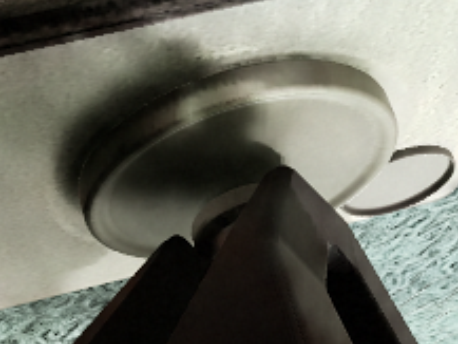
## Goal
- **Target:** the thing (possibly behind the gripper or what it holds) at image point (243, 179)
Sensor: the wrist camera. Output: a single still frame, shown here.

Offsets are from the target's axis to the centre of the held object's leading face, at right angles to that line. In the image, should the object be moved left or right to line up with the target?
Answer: Right
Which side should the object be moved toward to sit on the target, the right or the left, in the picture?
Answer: right
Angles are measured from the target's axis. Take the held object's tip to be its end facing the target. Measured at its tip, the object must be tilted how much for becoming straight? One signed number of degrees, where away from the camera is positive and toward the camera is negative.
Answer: -8°
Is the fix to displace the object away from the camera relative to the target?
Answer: No
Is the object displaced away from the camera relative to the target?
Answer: Yes
